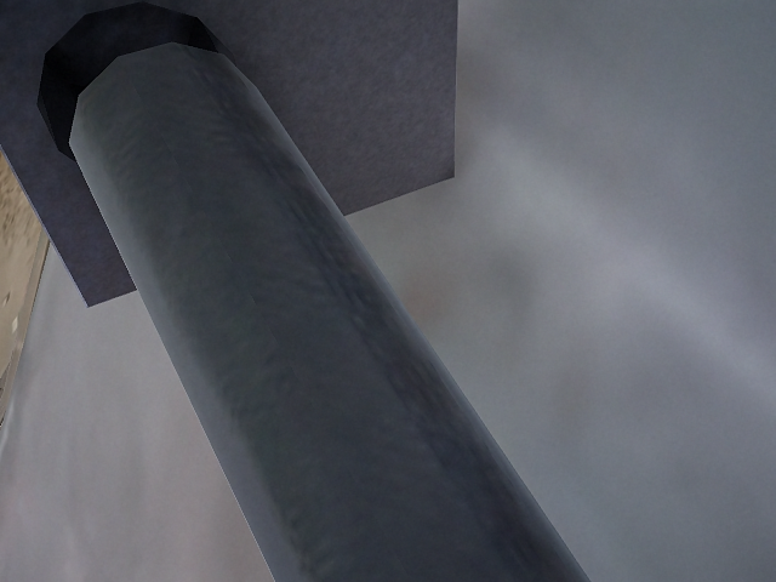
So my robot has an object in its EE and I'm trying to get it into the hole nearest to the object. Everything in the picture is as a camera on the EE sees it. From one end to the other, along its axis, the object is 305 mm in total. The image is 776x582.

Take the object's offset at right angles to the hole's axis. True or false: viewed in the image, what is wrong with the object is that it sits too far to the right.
True
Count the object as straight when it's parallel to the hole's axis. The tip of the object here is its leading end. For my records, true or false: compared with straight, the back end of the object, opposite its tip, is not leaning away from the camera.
False
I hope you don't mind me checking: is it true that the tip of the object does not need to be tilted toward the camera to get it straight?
Yes
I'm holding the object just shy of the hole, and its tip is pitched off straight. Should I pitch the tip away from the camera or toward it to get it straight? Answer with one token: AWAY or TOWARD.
AWAY
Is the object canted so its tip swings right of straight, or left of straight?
Left
